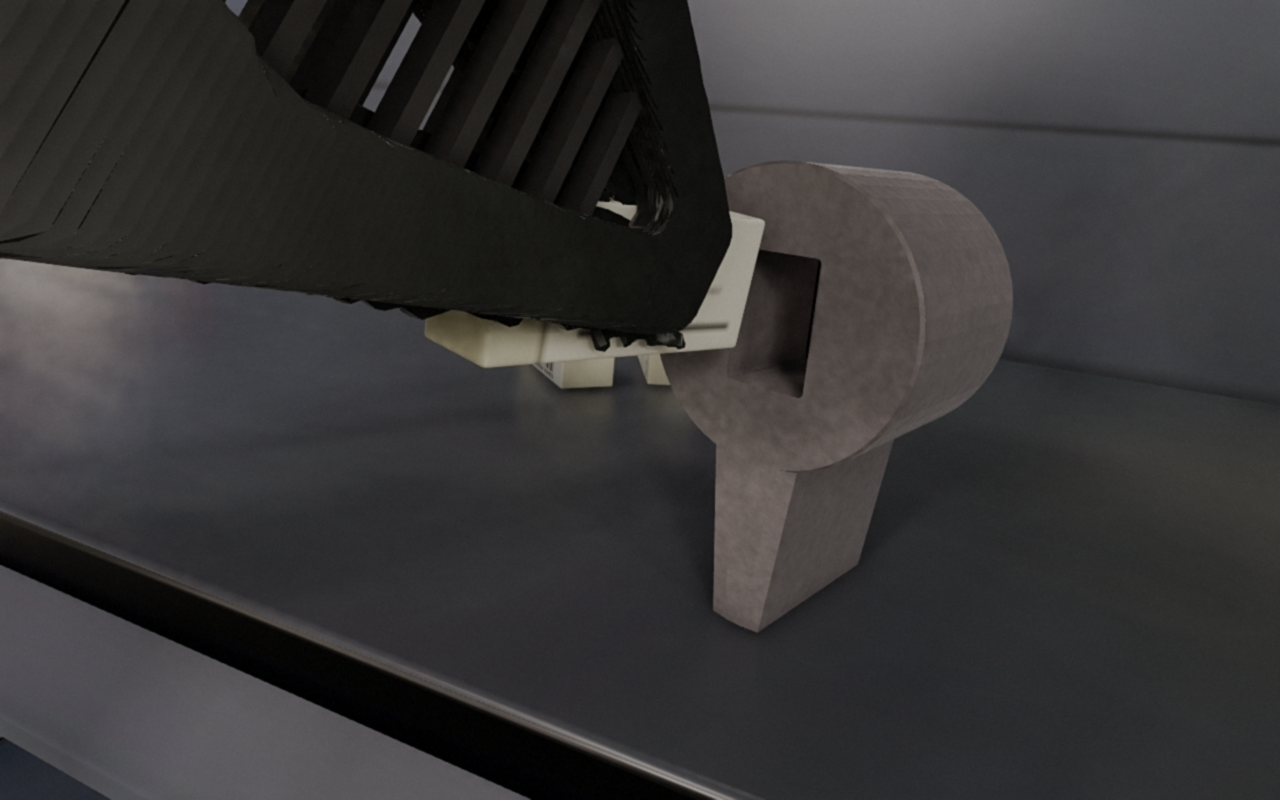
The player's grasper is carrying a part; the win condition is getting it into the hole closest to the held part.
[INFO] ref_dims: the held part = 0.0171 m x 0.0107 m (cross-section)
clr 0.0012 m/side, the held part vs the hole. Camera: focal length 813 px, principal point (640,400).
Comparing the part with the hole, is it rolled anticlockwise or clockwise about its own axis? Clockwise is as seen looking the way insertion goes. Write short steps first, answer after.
Across its leading end, its midline runs from (705,336) to (734,211)
Matched to the hole, that would run from (710,338) to (729,210)
So it's rolled about 6° clockwise
=> Clockwise
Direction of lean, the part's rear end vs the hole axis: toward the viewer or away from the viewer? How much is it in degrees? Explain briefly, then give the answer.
Leading end at (719,275)
10 mm back along its center line: (672,274)
If it were straight, that would be at (673,280)
The difference has a component of 0.4 px away from the viewer
At about 6.23 px/mm, that's 0.4 / 6.23 = 0.1 mm
Its rear end leans asin(0.1 / 10) = 1° that way, so its leading end points toward the viewer
=> Away, 1°
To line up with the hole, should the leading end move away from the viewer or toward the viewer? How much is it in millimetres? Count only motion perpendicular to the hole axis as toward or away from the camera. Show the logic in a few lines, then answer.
Leading end at (719,275), hole at (771,322)
Gap along the axis ≈ 8.4 mm
Pushed straight in, it lands at (754,272)
Its miss has a component of 10.9 px away from the viewer
Scale that way ≈ 6.01 px/mm
Offset = 10.9 / 6.01 = 1.8 mm
=> Toward, 1.8 mm
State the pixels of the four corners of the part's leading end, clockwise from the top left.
(703,203), (767,220), (736,348), (676,325)
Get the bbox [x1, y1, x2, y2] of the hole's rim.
[725, 246, 822, 399]
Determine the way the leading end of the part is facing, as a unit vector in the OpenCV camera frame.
[0.67, -0.10, 0.74]
